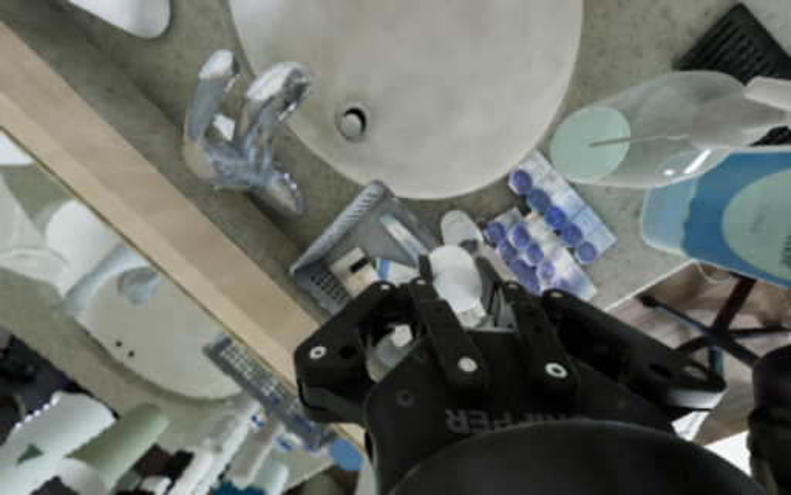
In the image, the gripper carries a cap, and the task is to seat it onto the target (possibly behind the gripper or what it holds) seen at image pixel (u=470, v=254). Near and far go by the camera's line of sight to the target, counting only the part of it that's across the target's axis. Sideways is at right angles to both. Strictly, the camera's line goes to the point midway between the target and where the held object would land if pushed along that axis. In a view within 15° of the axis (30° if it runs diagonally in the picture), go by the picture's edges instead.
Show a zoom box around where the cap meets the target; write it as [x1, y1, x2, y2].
[380, 180, 540, 340]
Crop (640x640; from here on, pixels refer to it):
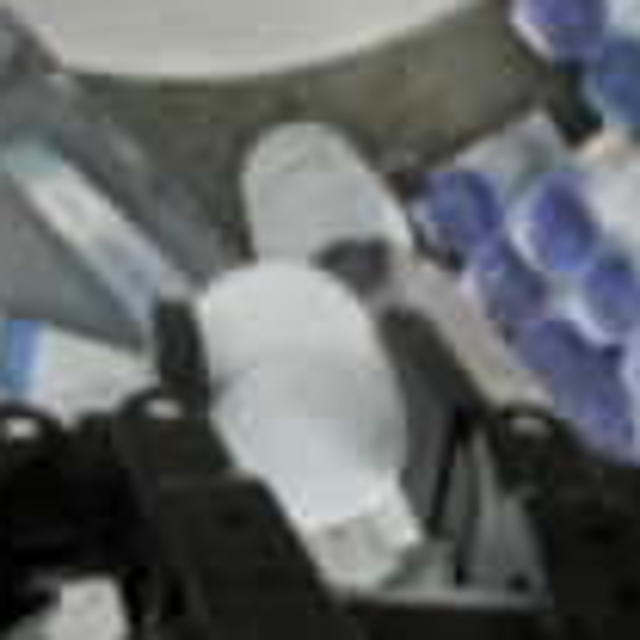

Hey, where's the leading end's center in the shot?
(272, 345)

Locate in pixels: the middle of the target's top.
(358, 298)

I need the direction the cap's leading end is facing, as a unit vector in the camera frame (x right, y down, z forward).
[0.07, -0.36, 0.93]

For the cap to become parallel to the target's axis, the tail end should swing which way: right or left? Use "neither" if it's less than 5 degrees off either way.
neither

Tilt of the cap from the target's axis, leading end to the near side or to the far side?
near side

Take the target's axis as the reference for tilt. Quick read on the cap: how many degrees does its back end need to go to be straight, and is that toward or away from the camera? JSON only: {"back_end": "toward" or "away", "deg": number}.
{"back_end": "toward", "deg": 5}

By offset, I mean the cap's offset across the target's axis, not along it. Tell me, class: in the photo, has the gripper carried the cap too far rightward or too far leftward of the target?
It has carried it too far leftward.

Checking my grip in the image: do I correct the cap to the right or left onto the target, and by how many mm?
Right, 18.1 mm
